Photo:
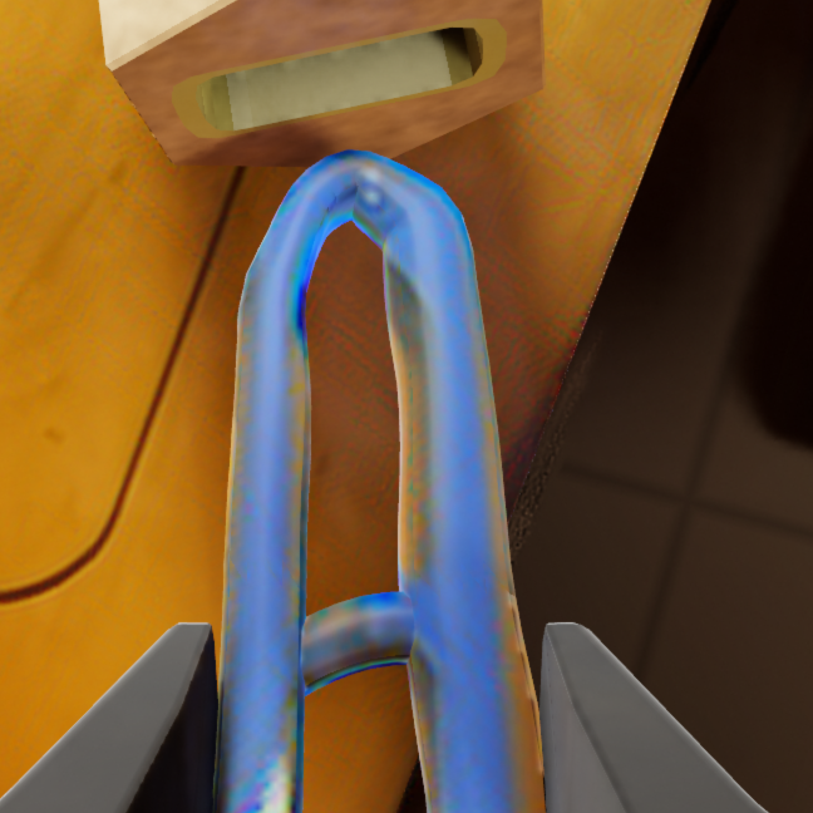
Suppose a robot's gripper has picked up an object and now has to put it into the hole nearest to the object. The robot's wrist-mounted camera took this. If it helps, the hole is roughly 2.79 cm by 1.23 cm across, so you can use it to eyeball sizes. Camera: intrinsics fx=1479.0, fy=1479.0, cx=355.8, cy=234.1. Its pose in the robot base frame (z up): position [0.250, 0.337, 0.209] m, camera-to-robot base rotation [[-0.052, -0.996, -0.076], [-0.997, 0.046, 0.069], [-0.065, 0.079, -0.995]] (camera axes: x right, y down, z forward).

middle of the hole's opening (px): (341, 80)
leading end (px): (355, 162)
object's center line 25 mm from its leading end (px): (360, 411)
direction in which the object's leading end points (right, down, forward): [-0.02, -0.88, 0.47]
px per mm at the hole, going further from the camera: 4.7
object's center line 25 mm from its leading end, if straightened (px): (400, 419)
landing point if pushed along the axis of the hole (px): (341, 81)

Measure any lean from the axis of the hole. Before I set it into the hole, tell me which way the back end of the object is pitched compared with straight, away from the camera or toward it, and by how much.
Toward the camera by 8°

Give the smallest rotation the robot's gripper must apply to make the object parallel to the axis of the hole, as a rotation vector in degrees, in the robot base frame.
[4, -8, 6]

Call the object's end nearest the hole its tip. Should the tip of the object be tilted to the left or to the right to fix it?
The tip should be tilted to the left.

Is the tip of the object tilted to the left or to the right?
The tip is tilted to the right.

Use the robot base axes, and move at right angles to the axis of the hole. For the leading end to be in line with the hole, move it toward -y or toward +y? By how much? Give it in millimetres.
0.0 mm

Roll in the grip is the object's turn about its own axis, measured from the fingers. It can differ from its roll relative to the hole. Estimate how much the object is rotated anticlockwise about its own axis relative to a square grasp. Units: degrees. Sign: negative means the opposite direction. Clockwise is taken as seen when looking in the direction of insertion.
-1

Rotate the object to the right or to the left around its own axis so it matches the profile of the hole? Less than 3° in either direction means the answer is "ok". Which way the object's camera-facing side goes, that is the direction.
left

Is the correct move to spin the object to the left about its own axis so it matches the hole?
yes
